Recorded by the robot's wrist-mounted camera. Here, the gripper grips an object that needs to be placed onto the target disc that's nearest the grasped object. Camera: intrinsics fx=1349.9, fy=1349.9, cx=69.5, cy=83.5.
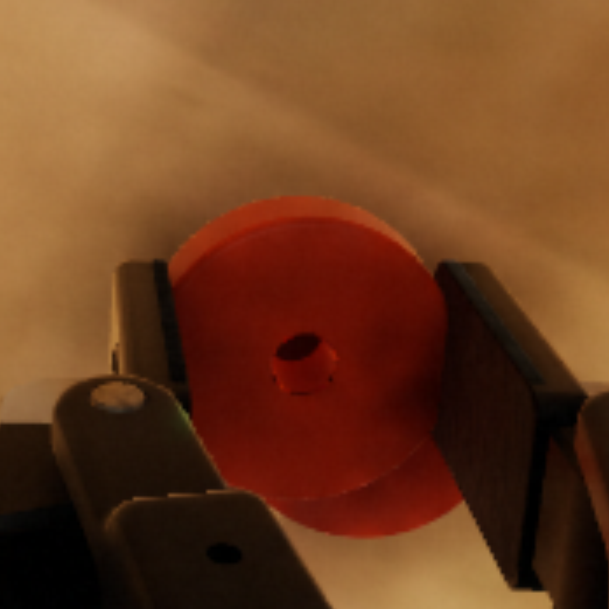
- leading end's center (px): (291, 332)
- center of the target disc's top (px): (362, 414)
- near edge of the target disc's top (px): (335, 282)
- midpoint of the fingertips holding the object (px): (294, 328)
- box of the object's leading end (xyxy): [145, 194, 438, 464]
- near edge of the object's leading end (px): (263, 196)
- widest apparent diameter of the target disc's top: 285 px
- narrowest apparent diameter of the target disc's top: 258 px
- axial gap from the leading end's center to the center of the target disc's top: 5.4 mm
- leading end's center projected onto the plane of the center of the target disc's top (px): (289, 316)
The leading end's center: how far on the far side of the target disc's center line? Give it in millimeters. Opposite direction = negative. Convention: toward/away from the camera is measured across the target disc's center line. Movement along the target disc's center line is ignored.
-15.3
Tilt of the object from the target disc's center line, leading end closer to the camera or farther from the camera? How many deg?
2.2° closer
